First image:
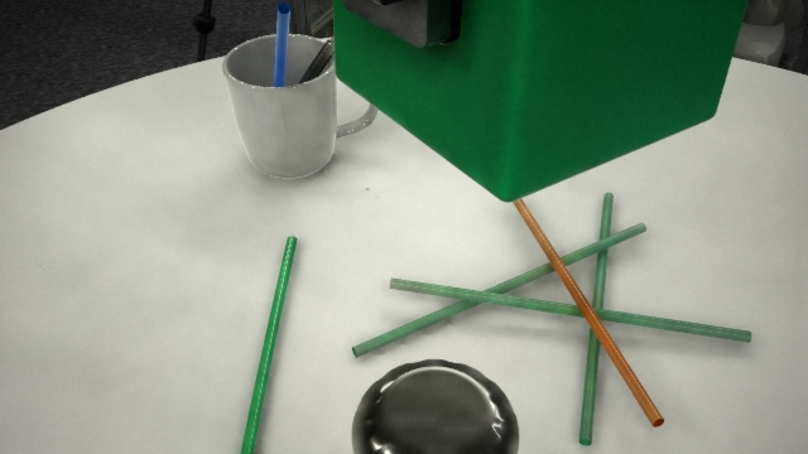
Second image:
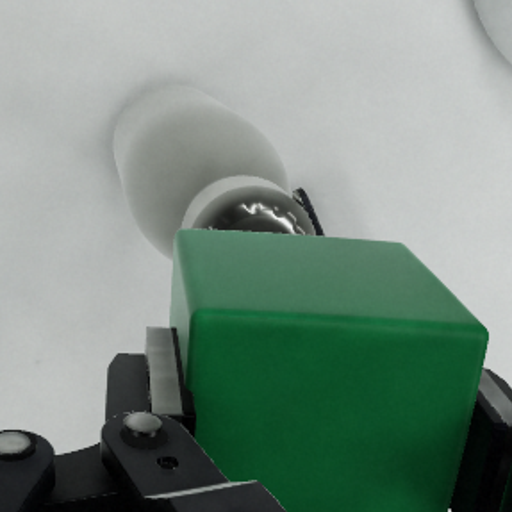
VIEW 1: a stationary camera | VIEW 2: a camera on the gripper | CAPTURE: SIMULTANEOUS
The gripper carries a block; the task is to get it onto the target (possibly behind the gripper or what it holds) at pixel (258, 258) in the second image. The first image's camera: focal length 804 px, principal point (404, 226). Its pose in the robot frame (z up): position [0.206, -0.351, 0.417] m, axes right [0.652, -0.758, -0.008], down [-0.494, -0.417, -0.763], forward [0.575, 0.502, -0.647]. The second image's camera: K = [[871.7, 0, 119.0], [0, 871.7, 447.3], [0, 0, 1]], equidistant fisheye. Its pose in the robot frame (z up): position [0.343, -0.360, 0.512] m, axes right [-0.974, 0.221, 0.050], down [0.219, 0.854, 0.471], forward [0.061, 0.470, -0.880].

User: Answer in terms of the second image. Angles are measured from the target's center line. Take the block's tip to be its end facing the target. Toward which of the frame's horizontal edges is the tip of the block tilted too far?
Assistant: Toward the top edge

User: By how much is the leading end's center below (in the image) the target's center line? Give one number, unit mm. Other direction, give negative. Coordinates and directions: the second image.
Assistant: -6

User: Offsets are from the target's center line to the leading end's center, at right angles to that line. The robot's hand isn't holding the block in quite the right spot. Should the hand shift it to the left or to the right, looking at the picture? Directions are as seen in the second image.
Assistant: It should shift it to the right.

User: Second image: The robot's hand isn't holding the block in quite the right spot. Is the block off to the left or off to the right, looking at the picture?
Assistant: It's off to the left.

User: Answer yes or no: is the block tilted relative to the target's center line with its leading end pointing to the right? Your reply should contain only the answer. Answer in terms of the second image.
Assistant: yes

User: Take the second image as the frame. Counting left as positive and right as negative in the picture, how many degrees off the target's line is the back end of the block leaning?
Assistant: 3.2°
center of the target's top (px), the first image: (435, 409)
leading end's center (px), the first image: (518, 100)
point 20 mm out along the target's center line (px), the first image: (437, 356)
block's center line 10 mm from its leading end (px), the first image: (524, 48)
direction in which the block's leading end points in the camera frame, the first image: [-0.02, 0.80, 0.60]
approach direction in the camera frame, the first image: [0.01, 0.76, 0.65]
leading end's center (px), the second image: (281, 343)
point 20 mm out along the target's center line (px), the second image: (272, 277)
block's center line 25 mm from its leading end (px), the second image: (301, 394)
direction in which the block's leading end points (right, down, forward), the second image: [0.01, -0.50, 0.87]
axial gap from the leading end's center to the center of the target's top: 87 mm
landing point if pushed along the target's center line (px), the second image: (218, 240)
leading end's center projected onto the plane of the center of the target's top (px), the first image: (489, 399)

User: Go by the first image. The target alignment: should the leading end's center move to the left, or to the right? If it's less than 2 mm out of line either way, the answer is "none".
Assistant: left

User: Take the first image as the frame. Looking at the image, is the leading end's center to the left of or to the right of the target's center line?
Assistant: right
